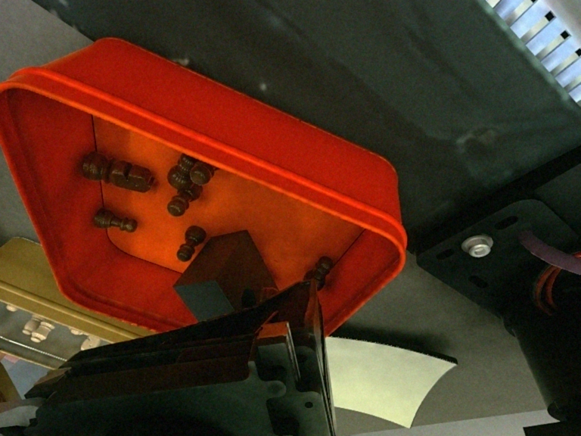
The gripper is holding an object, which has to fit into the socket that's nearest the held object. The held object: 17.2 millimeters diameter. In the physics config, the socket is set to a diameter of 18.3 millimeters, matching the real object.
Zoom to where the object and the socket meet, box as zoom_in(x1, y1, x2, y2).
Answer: zoom_in(210, 250, 310, 350)
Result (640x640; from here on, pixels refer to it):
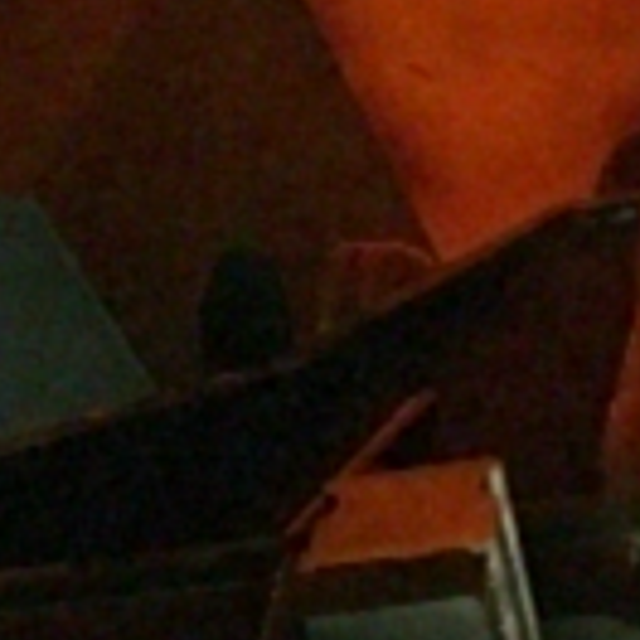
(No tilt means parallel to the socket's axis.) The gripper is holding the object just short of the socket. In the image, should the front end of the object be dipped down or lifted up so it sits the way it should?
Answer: down
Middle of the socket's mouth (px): (248, 333)
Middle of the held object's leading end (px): (344, 328)
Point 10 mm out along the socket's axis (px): (328, 325)
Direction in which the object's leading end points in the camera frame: [-0.95, 0.12, 0.29]
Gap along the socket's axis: 12 mm
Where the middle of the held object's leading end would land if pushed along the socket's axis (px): (246, 339)
